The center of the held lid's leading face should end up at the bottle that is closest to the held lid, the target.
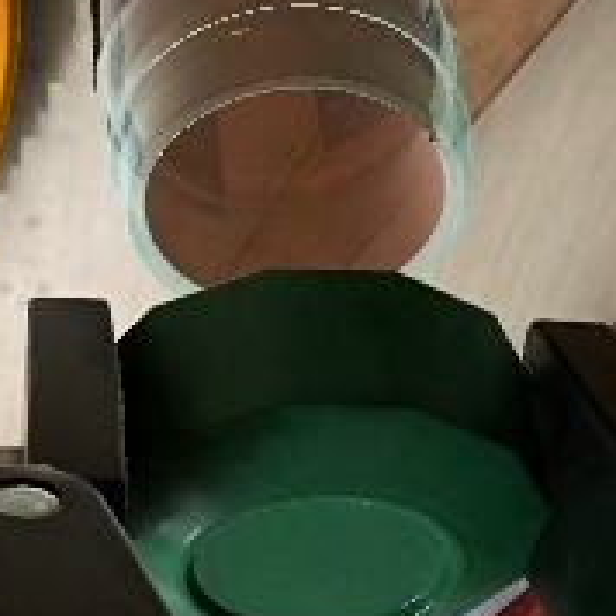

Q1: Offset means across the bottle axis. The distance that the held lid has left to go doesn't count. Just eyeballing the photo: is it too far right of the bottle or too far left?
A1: It's too far left.
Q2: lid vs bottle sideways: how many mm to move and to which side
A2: 1.7 mm, right
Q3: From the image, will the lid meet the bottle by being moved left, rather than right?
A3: No
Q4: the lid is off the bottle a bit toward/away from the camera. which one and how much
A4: away, 1.6 mm
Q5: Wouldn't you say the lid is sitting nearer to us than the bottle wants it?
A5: No
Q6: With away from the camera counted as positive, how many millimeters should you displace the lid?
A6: -1.6 mm
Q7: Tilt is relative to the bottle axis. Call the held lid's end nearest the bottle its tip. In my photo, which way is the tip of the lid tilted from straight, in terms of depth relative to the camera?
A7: Toward the camera
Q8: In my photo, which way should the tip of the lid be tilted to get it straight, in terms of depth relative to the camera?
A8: Away from the camera
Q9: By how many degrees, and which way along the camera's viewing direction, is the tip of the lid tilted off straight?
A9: 5° toward the camera
